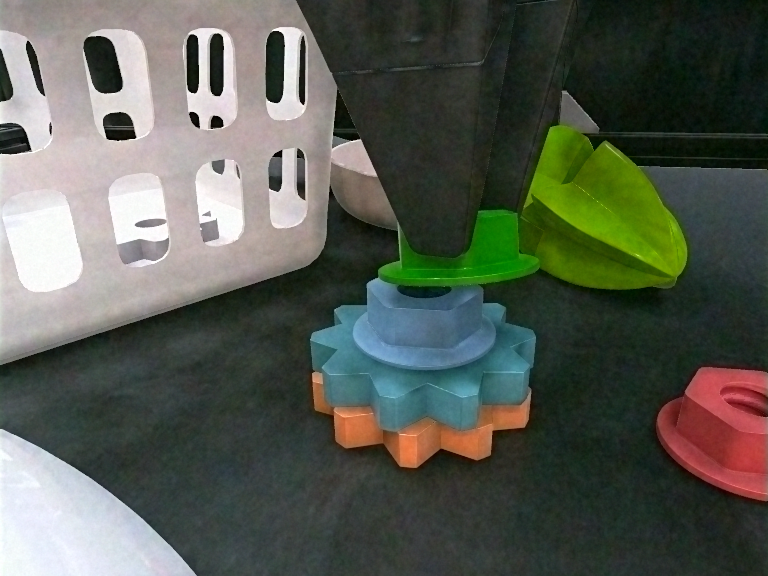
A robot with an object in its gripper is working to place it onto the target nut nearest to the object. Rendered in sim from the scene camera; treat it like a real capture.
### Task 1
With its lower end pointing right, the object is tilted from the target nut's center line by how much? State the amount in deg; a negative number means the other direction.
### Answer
5
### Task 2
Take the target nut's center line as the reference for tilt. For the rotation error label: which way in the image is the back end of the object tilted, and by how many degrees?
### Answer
Left, 5°
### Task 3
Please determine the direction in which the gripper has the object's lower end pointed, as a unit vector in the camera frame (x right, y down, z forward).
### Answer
[0.08, 0.98, 0.18]
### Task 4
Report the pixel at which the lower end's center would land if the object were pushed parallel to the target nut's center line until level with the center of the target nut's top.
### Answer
(456, 298)
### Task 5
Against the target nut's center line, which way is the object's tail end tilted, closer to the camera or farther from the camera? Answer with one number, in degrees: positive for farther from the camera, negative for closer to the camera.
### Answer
13
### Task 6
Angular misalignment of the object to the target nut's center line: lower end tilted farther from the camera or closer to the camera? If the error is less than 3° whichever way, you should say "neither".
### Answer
Closer
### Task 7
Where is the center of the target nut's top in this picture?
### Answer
(424, 286)
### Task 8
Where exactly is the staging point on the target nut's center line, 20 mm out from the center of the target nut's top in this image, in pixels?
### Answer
(425, 201)
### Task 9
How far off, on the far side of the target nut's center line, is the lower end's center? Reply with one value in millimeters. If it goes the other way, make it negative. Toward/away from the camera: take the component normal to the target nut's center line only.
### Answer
-6
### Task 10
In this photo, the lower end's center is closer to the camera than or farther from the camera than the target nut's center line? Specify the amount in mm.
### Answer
Closer, 6 mm
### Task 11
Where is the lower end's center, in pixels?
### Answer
(457, 272)
